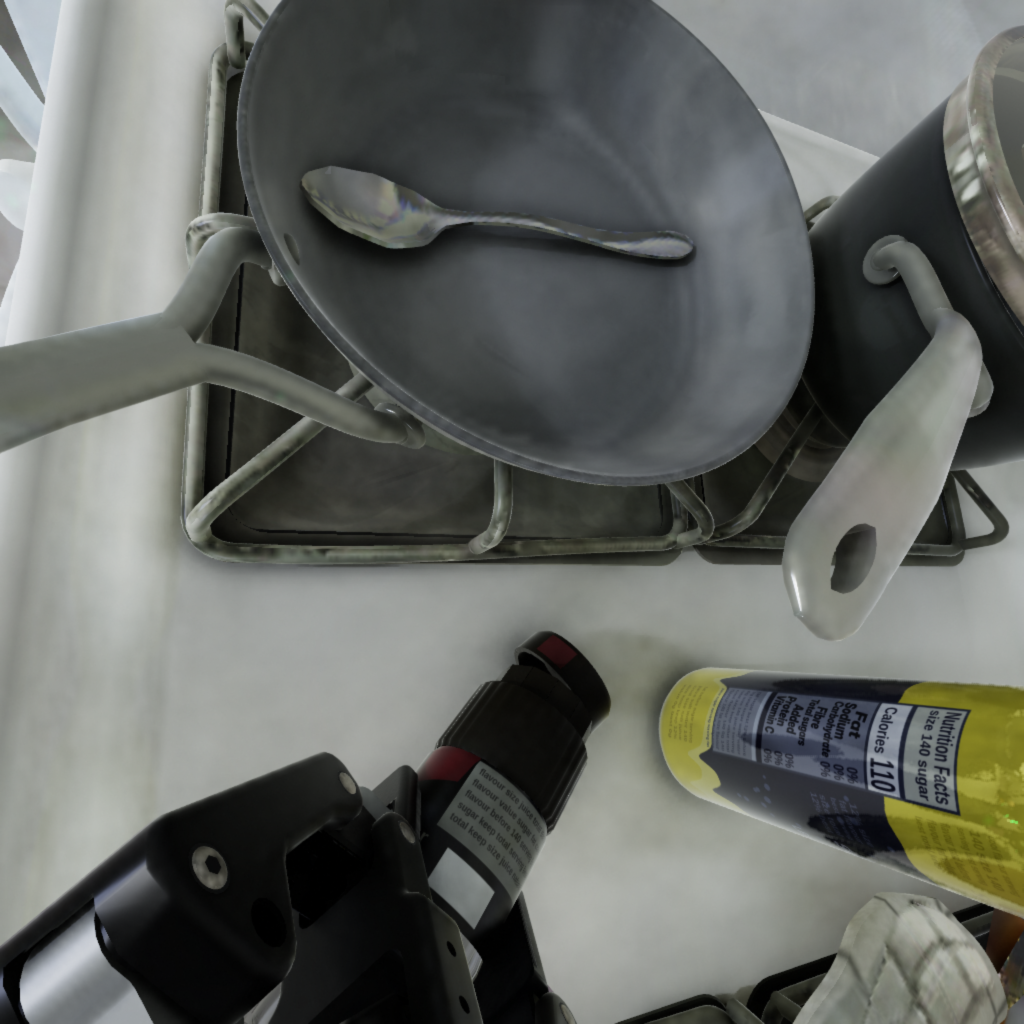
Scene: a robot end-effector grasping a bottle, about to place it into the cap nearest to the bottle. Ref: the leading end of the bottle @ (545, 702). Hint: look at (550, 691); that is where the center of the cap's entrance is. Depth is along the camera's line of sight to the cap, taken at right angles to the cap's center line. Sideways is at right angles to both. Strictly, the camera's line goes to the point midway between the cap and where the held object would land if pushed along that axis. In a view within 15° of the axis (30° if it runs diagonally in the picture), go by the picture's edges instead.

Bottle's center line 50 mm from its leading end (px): (459, 838)
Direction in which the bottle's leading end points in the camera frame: [0.52, -0.55, 0.65]
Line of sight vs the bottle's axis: 62°
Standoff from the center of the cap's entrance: 9.9 mm
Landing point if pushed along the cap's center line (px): (565, 683)
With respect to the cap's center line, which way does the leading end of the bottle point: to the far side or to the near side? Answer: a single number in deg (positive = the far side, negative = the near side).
+13
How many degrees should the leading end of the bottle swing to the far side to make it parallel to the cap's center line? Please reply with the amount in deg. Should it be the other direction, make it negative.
-13
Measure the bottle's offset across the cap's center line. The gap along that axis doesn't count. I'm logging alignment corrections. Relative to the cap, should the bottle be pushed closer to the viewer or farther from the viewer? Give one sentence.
It should be pushed farther from the viewer.
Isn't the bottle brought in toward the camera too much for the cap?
Yes
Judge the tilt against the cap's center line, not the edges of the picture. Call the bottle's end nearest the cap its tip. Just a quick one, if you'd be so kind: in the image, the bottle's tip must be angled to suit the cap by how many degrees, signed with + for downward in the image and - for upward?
+13°
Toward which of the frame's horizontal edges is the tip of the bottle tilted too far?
Toward the top edge
